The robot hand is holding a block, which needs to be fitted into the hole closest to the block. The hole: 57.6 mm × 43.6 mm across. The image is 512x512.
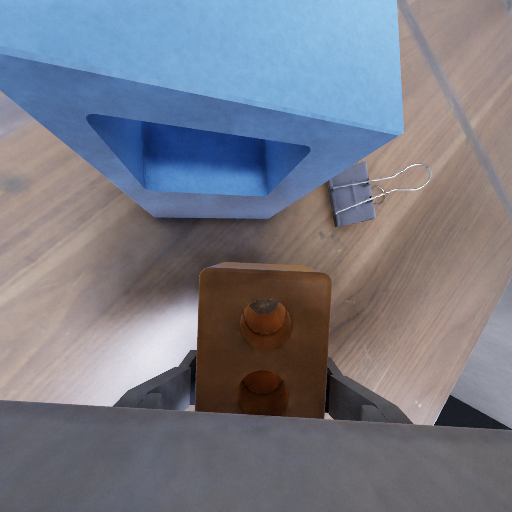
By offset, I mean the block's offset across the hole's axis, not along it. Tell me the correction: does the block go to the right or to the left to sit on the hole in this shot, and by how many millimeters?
To the left, 20 millimeters

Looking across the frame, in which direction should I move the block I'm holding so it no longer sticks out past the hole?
To the left.

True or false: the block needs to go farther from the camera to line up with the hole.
False

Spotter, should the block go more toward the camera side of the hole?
Yes

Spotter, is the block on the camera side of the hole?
No

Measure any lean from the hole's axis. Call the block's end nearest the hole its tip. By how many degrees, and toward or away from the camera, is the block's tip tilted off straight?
2.2 degrees, toward the camera.

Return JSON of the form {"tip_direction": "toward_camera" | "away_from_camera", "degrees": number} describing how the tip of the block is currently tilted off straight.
{"tip_direction": "toward_camera", "degrees": 2.2}

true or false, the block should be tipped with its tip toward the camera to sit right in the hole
false

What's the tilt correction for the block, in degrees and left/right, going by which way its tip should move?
5.4° left

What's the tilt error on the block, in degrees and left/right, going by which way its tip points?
5.4° right
